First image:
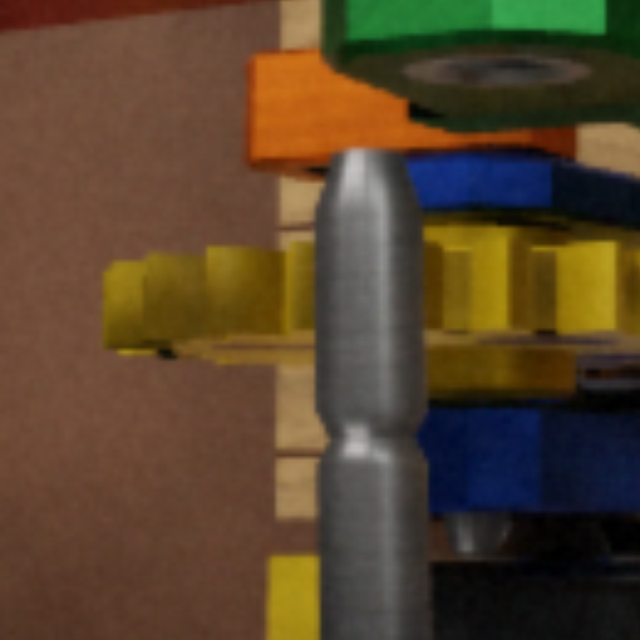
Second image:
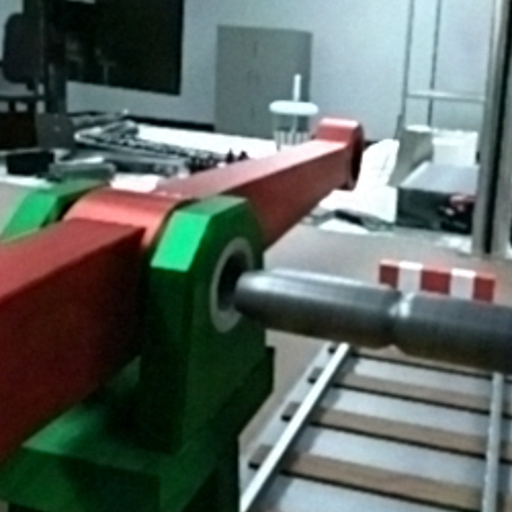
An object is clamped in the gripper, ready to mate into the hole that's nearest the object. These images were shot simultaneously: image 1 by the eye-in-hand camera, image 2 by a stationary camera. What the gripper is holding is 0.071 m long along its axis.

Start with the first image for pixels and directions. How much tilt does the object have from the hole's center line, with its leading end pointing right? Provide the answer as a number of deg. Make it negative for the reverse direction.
-1.0

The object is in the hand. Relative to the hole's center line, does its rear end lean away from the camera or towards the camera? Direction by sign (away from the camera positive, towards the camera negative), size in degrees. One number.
+1.0

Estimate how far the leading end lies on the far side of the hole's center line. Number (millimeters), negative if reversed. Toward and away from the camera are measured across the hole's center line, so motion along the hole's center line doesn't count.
+1.7

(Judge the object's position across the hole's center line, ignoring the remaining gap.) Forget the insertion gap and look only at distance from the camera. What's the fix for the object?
Move it toward the camera.

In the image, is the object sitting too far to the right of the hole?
No

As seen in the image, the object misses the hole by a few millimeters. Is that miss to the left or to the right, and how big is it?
To the left, 8.2 mm
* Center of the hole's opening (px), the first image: (496, 69)
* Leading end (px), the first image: (367, 152)
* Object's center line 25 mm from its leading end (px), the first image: (373, 550)
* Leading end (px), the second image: (242, 292)
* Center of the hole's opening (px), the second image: (232, 283)
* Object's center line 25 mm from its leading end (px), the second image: (462, 332)
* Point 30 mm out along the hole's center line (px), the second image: (465, 320)
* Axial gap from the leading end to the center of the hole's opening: 5.1 mm
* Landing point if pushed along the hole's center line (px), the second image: (201, 285)
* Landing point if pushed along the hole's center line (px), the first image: (367, 73)

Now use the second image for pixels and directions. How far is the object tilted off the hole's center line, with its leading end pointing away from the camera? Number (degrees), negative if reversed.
-0.9

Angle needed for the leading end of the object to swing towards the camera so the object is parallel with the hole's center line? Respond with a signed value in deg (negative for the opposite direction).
-0.9

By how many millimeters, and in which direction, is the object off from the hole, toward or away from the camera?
8.3 mm toward the camera

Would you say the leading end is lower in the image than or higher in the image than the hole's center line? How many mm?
Lower, 0.8 mm
